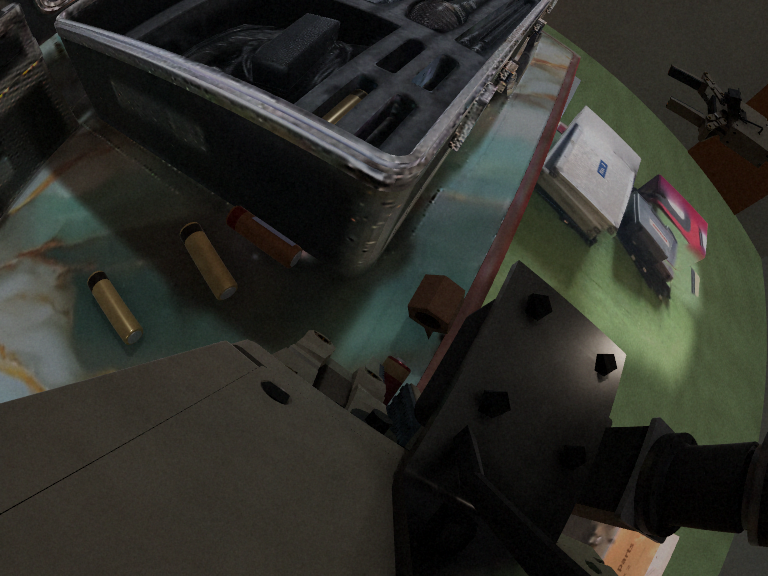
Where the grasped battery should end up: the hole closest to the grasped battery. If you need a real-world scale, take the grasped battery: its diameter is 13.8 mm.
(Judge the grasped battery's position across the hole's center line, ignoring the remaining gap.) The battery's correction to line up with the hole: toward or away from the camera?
Toward
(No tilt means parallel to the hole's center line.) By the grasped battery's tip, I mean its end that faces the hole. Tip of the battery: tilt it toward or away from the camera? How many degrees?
Away, 9°
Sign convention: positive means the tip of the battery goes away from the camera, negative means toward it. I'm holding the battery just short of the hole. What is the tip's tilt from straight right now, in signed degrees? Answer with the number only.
-9
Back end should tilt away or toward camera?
toward
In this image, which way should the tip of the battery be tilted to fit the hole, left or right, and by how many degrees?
Left, 6 degrees
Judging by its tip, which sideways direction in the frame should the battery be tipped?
Left
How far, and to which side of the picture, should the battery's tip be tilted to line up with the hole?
6° to the left
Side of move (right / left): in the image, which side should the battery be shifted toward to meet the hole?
Right
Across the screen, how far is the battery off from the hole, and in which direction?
1.6 mm to the left
